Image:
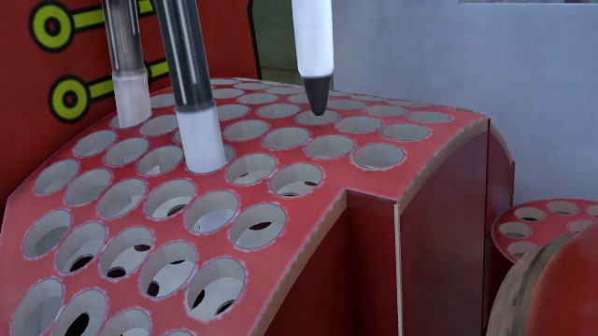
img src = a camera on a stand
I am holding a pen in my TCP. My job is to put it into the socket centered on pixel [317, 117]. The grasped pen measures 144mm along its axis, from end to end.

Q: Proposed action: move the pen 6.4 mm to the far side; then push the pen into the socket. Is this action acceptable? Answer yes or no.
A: No. Tilt the pen's rear end 6.4 degrees to the near side, pivoting on its bottom. Then make that move, and slide it straight in.

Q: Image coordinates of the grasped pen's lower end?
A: (319, 114)

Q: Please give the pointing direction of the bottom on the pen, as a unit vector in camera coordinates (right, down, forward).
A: [0.08, 0.95, 0.30]

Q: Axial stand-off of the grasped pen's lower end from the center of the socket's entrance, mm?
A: 2.9 mm

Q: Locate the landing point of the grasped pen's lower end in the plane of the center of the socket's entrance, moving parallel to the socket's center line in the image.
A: (319, 124)
